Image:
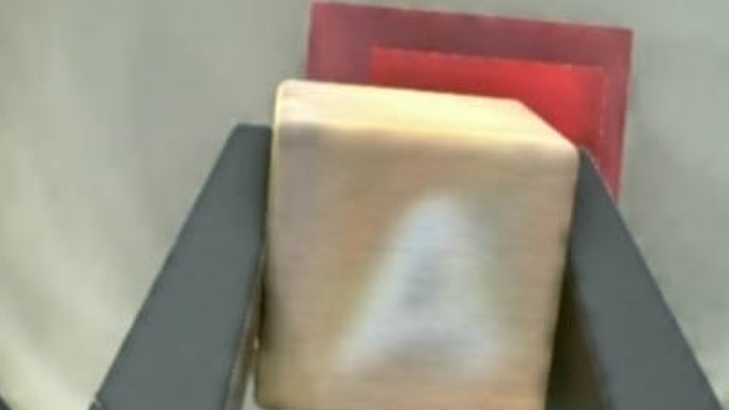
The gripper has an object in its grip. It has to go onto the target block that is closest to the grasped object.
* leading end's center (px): (390, 208)
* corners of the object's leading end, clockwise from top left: (278, 77), (524, 100), (494, 330), (259, 314)
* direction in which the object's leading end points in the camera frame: [-0.11, -0.24, 0.97]
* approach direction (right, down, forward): [-0.04, -0.03, 1.00]
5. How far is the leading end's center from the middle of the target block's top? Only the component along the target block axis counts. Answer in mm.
Hard to tell from nearly end-on: roughly 0 to 10 mm. A look from the side would help.
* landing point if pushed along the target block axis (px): (390, 206)
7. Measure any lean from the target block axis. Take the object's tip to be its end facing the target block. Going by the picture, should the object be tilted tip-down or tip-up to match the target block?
tip-down
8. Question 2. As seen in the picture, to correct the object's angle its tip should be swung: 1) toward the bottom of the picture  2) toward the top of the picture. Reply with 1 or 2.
1
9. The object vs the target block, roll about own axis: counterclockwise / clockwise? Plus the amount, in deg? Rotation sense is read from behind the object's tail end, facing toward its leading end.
0°
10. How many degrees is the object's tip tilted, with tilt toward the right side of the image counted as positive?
-4°
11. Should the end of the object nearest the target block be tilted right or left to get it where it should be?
right
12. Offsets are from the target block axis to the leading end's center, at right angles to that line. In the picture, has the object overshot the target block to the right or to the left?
It has overshot to the left.
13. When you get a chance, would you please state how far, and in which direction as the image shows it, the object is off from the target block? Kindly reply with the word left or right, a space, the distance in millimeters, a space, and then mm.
left 11 mm
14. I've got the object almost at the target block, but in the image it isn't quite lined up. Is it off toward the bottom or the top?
bottom
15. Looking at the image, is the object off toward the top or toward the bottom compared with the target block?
It's off toward the bottom of the image.
